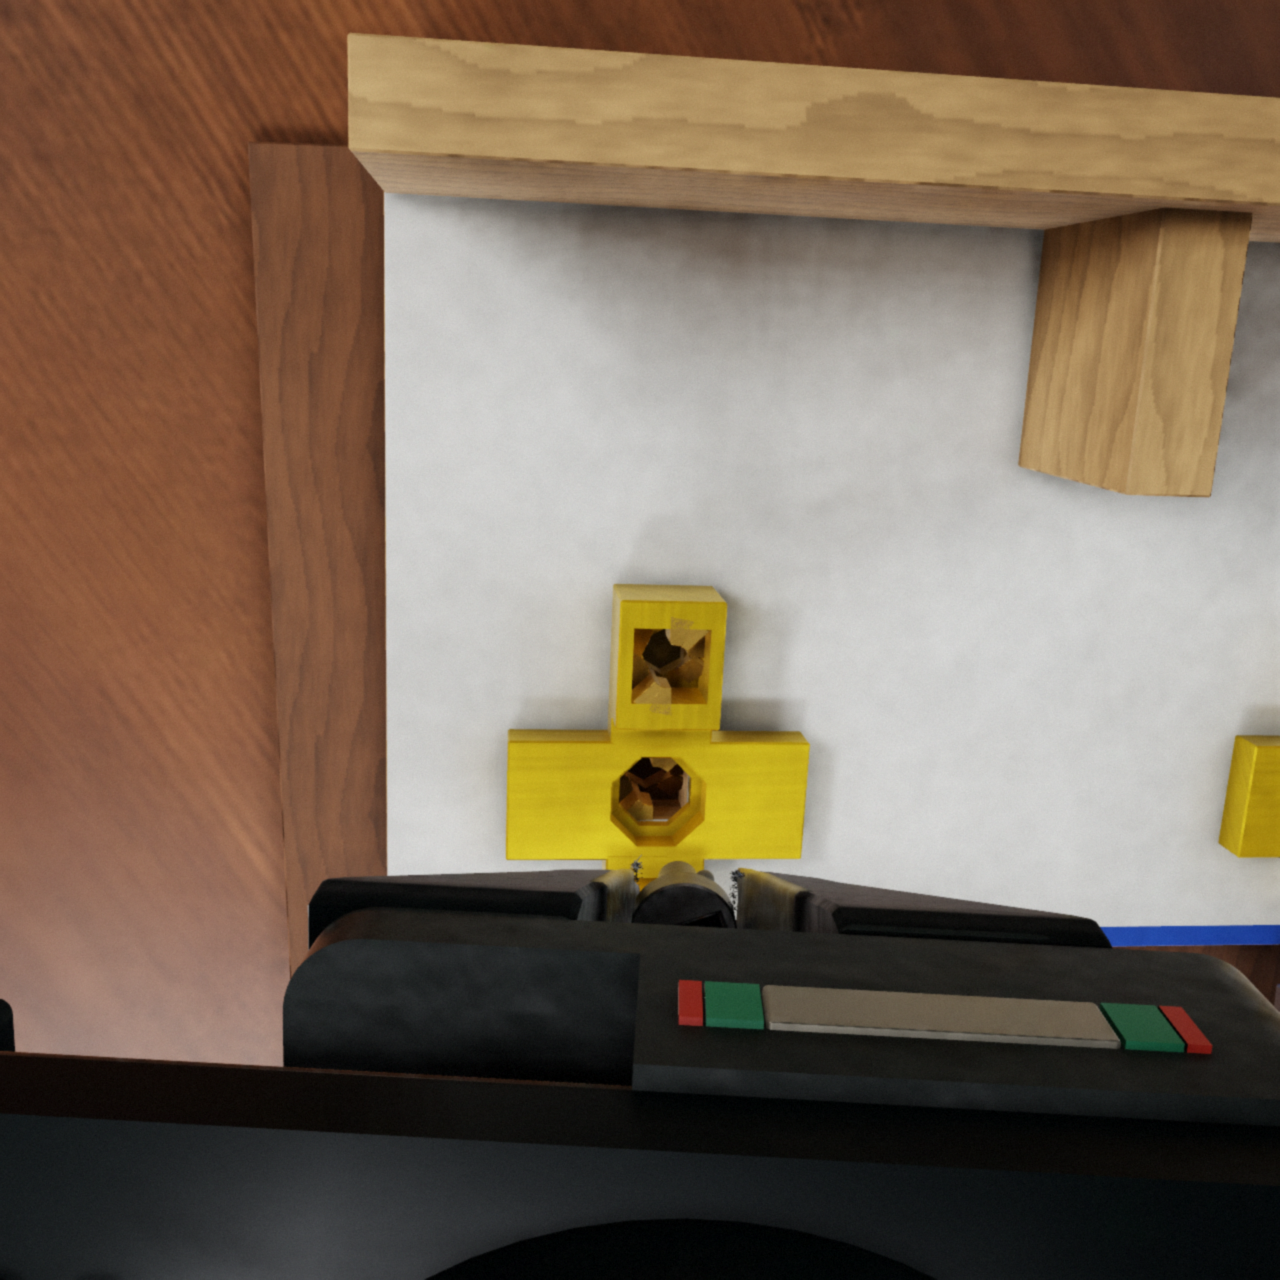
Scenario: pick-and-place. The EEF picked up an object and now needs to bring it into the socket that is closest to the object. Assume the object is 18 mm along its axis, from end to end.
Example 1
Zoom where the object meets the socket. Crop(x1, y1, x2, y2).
crop(510, 720, 770, 980)
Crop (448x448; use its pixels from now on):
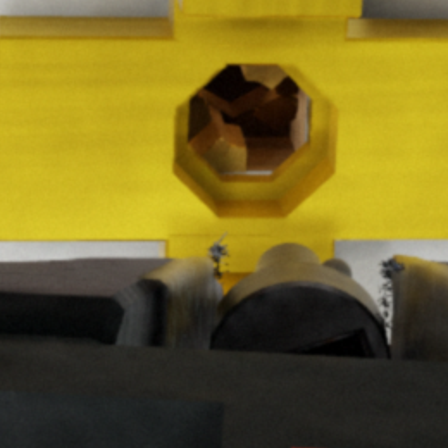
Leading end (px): (288, 267)
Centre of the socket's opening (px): (255, 141)
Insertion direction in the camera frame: [-0.11, -0.24, 0.97]
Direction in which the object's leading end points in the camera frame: [-0.02, -0.25, 0.97]
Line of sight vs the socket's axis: 22°
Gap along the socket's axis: 15.7 mm
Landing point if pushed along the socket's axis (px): (265, 197)
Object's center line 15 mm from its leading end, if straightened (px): (314, 346)
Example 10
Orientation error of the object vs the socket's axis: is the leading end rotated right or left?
Right
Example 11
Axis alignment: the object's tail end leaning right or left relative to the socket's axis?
Left
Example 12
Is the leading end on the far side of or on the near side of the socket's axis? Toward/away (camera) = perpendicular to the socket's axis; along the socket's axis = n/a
Far side
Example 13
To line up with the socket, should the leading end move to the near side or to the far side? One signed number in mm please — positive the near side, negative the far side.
5.6
